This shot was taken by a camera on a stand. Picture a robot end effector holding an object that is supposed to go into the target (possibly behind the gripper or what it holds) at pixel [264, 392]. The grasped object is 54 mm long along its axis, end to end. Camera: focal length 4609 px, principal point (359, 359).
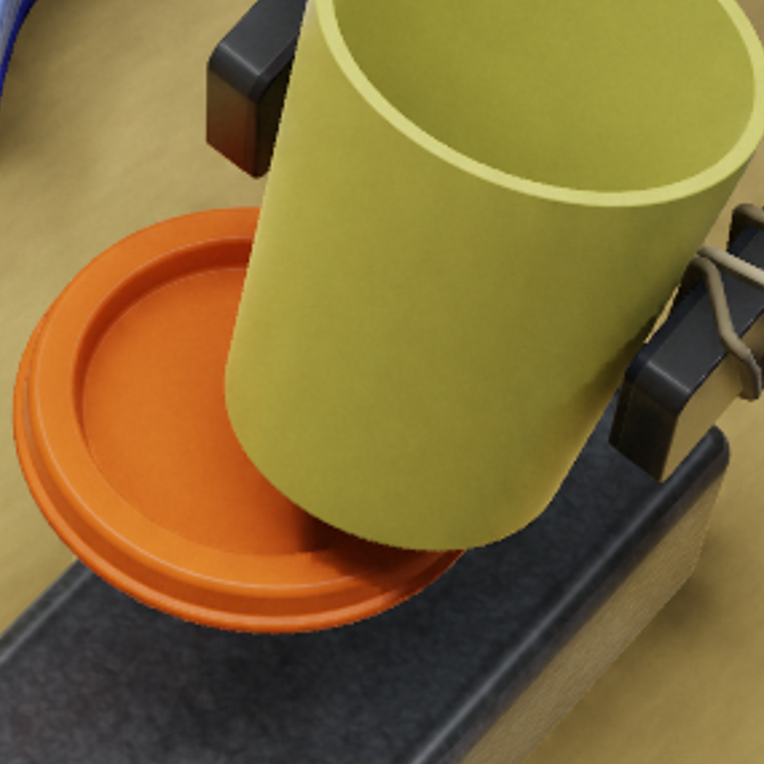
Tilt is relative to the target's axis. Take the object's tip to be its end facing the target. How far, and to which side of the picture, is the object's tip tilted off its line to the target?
7° to the left
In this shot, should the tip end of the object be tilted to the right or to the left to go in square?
It should be tilted to the right.
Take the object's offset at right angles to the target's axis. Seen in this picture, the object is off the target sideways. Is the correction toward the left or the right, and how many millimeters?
Toward the left, 14 mm
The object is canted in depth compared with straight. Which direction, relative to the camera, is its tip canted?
Toward the camera
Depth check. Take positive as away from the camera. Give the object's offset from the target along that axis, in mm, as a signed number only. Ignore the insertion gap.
-6
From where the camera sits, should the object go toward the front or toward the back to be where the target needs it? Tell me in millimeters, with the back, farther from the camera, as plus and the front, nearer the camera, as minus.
+6 mm
